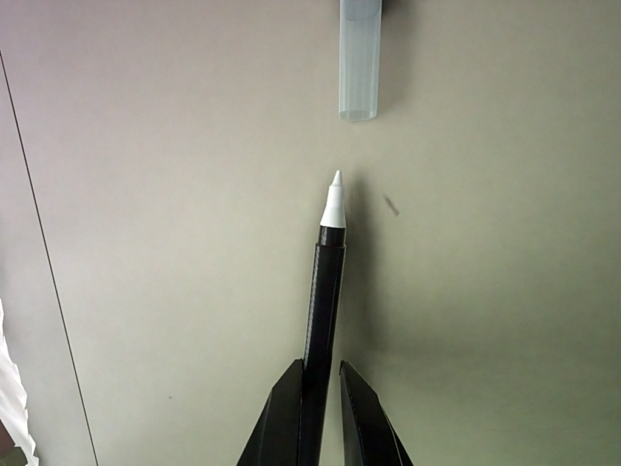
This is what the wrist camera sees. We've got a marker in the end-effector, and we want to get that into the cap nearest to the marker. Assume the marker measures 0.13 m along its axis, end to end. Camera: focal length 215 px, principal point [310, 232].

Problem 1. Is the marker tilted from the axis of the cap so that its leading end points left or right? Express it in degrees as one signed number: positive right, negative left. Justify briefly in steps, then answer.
Leading end at [339, 169]
50 mm back along its center line: [322, 321]
If it were straight, that would be at [337, 315]
The difference has a component of 14.3 px left
At about 2.89 px/mm, that's 14.3 / 2.89 = 4.9 mm
Its tail end leans asin(4.9 / 50) = 6° that way, so its leading end points right
=> 6
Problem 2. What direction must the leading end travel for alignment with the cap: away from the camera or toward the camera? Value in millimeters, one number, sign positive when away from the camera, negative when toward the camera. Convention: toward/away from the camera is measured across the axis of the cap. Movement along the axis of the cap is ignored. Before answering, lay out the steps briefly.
Leading end at [339, 169], cap at [357, 115]
Gap along the axis ≈ 14.8 mm
Pushed straight in, it lands at [339, 116]
Its miss has a component of 0.2 px away from the camera
Scale that way ≈ 1.08 px/mm
Offset = 0.2 / 1.08 = 0.2 mm
=> -0.2
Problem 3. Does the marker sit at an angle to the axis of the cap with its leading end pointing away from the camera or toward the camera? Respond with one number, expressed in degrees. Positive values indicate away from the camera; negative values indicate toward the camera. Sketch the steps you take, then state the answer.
Leading end at [339, 169]
50 mm back along its center line: [322, 321]
If it were straight, that would be at [337, 315]
The difference has a component of 7.9 px toward the camera
At about 1.73 px/mm, that's 7.9 / 1.73 = 4.6 mm
Its tail end leans asin(4.6 / 50) = 5° that way, so its leading end points away from the camera
=> 5
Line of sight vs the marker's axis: 81 degrees
